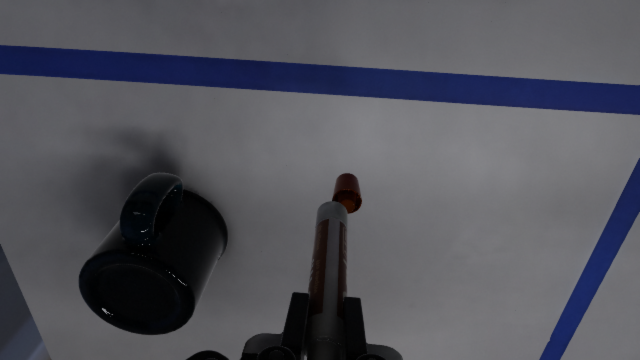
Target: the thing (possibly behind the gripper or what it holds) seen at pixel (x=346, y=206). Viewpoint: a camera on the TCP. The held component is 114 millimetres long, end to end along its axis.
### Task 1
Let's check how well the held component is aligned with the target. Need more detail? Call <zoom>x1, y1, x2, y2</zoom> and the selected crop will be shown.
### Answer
<zoom>280, 160, 380, 260</zoom>
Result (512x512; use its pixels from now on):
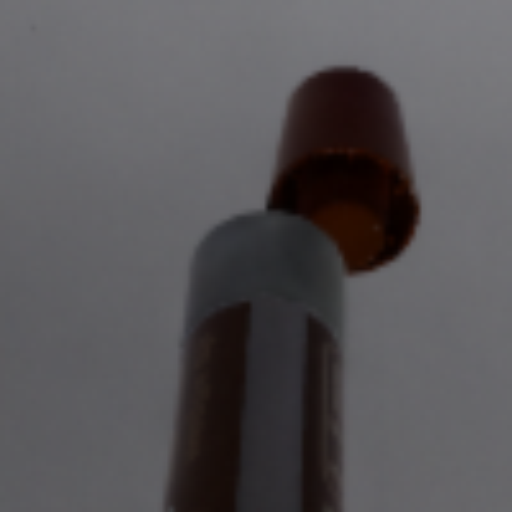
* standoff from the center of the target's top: 11.8 mm
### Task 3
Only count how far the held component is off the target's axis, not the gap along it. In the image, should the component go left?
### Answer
No
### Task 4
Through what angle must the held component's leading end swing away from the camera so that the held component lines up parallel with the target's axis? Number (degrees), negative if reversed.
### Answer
-1
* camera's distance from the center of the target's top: 24.4 cm
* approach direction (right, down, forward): [0.05, -0.50, 0.87]
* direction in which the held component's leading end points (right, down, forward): [0.06, -0.49, 0.87]
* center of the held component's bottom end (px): (267, 276)
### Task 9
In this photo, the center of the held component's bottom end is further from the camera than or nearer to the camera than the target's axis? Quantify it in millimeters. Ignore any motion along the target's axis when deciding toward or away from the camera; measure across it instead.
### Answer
2.5 mm nearer
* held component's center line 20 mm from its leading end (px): (261, 384)
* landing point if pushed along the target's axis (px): (270, 218)
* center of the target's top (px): (342, 237)
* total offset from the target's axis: 8.8 mm
